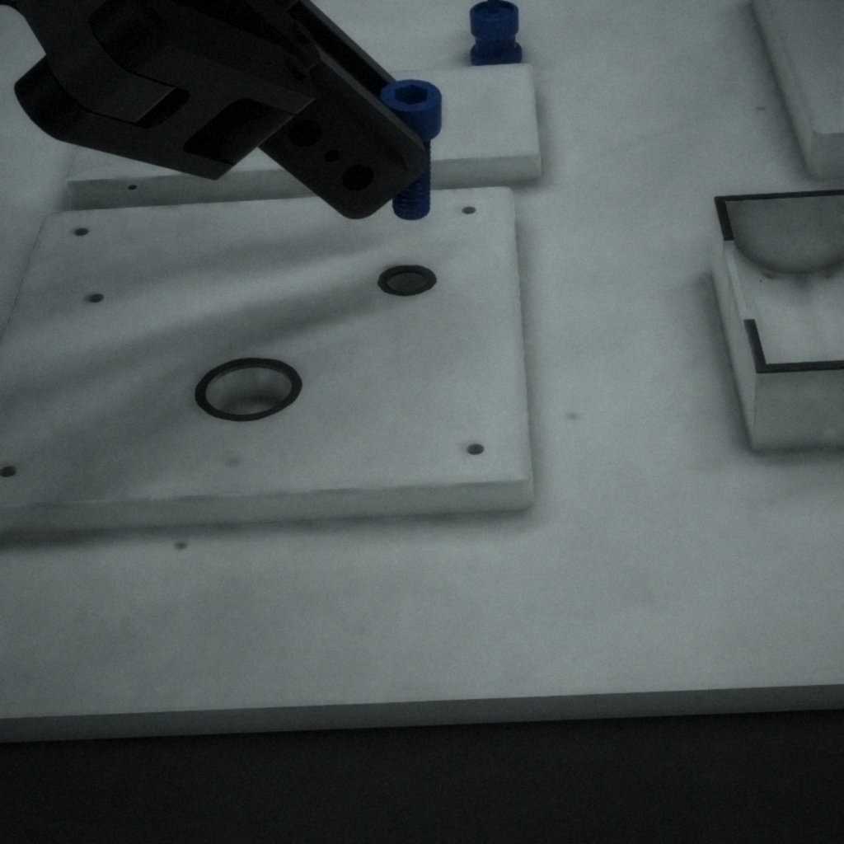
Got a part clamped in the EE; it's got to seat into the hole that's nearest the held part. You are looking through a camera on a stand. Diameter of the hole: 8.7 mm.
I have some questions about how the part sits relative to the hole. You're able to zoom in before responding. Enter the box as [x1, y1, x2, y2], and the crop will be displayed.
[290, 30, 560, 300]
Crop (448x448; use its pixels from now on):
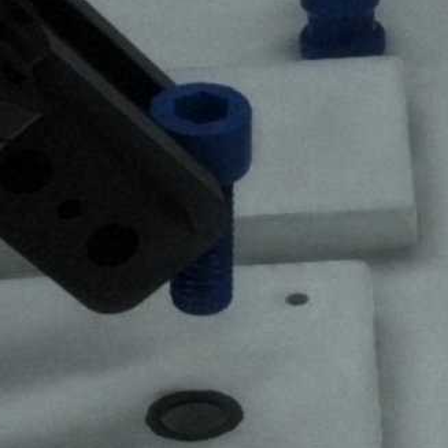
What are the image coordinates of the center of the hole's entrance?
(194, 415)
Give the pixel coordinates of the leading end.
(201, 298)
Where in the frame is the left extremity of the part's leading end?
(169, 298)
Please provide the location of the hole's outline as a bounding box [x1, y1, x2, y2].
[160, 397, 227, 433]
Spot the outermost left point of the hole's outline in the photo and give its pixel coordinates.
(160, 417)
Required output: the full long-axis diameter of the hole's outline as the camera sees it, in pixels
67 px
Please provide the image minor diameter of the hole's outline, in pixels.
36 px
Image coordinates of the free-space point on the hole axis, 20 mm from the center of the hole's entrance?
(182, 282)
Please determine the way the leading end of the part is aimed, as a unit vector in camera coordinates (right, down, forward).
[0.00, 0.75, 0.66]
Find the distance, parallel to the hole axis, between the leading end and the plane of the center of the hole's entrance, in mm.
15.3 mm
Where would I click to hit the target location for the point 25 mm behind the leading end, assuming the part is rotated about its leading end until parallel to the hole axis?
(187, 123)
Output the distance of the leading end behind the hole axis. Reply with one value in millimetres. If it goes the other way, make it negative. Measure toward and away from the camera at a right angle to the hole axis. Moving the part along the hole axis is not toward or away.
+3.8
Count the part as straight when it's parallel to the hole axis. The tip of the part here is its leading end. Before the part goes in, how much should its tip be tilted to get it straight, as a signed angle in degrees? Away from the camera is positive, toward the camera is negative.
-5°
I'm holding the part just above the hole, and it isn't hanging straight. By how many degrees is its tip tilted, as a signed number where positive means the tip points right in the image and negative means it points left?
-4°
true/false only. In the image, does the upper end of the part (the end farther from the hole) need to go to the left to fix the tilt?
true
